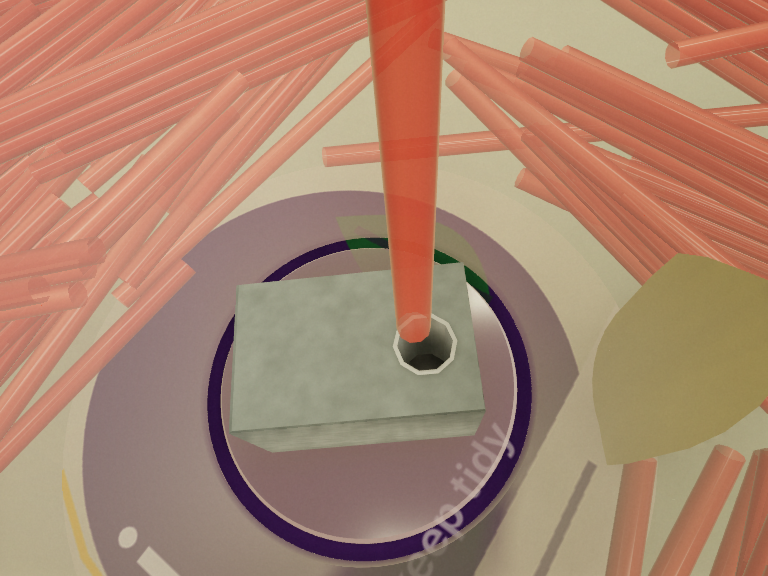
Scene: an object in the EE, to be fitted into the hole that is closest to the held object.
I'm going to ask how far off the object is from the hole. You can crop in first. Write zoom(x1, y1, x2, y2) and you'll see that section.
zoom(310, 240, 480, 410)
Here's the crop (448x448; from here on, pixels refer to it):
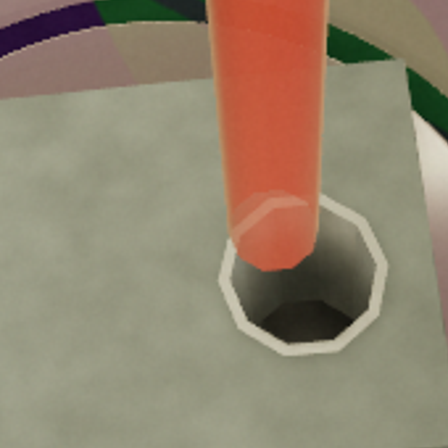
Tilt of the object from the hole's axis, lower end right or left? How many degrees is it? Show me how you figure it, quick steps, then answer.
Lower end at [273, 229]
20 mm back along its center line: [269, 60]
If it were straight, that would be at [259, 88]
The difference has a component of 12.0 px right
At about 20.58 px/mm, that's 12.0 / 20.58 = 0.6 mm
Its top leans asin(0.6 / 20) = 2° that way, so its lower end points left
=> 2° left
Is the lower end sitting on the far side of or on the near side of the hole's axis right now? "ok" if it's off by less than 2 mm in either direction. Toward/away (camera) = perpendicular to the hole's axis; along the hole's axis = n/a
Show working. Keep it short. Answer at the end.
Lower end at [273, 229], hole at [303, 272]
Gap along the axis ≈ 7.9 mm
Pushed straight in, it lands at [277, 269]
Its miss has a component of 4.6 px to the far side
Scale that way ≈ 14.3 px/mm
Offset = 4.6 / 14.3 = 0.3 mm
=> ok
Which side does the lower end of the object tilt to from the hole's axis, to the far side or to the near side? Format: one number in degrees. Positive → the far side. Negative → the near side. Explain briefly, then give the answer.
Lower end at [273, 229]
20 mm back along its center line: [269, 60]
If it were straight, that would be at [259, 88]
The difference has a component of 27.5 px to the far side
At about 18.39 px/mm, that's 27.5 / 18.39 = 1.5 mm
Its top leans asin(1.5 / 20) = 4° that way, so its lower end points to the near side
=> -4
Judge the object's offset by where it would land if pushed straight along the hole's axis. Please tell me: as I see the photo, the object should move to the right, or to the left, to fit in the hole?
To the right
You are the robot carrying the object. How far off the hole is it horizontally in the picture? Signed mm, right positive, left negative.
-1.7 mm
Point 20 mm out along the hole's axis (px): [297, 155]
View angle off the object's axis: 24°
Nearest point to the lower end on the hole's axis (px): [301, 232]
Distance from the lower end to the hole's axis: 1.7 mm
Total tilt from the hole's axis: 5°
